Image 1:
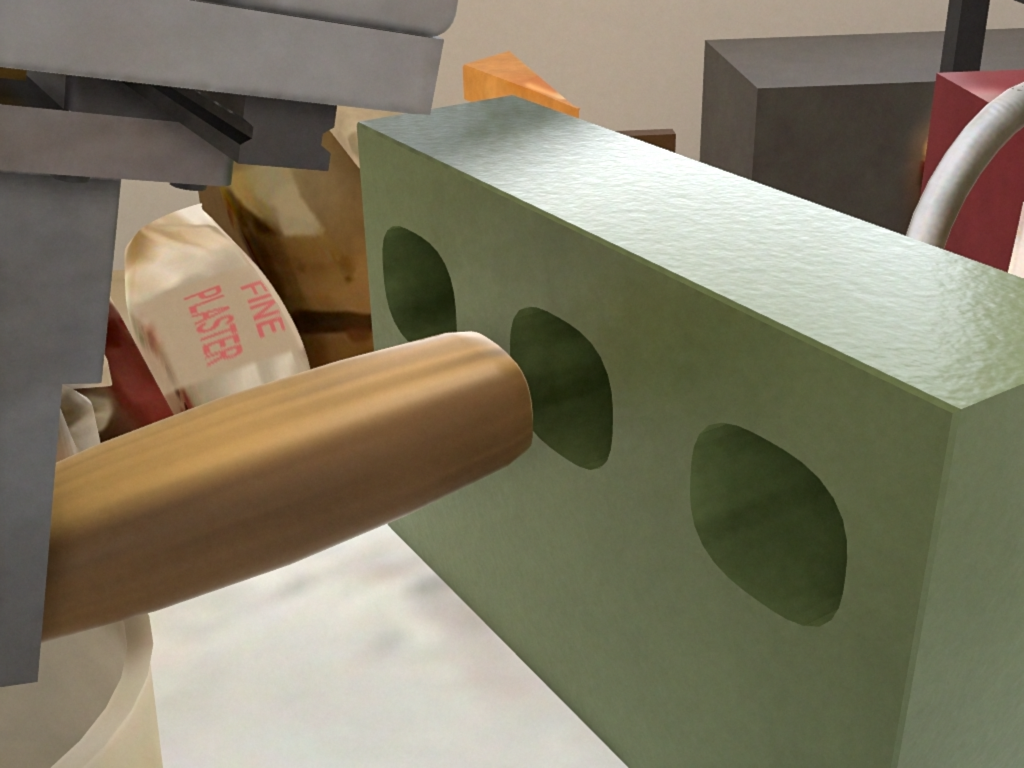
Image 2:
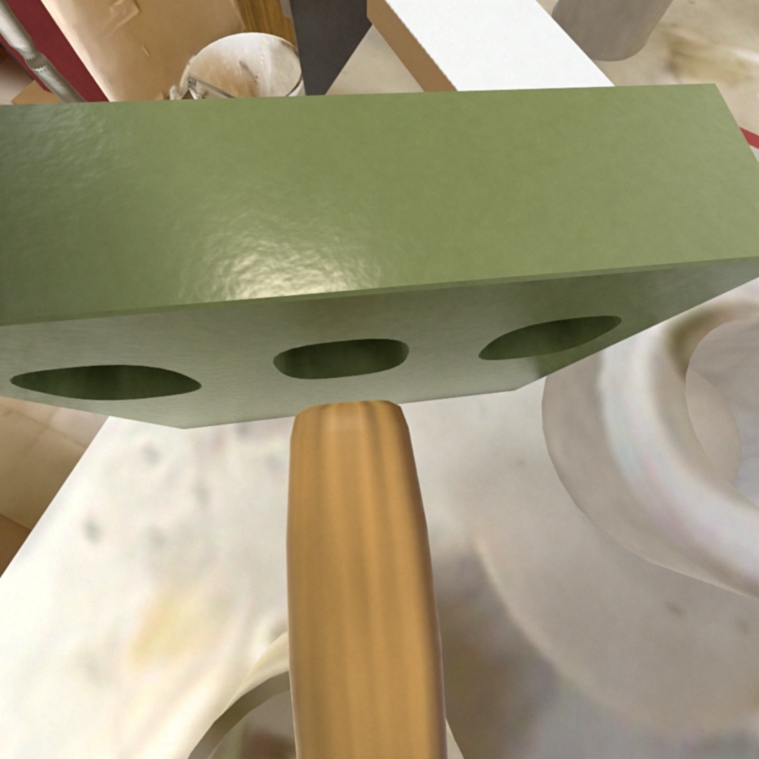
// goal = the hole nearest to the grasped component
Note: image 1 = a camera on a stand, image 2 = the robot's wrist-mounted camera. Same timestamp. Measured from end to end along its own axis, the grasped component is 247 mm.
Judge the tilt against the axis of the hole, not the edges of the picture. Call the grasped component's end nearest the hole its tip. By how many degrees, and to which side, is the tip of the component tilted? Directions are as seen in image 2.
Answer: 2° to the right
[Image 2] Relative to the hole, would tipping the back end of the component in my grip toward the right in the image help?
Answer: Yes
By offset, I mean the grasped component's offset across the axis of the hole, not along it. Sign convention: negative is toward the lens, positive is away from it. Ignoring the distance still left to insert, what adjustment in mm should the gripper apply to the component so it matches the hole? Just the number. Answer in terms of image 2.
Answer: 3.3
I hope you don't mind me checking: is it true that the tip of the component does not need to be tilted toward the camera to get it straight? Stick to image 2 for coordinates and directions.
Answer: Yes
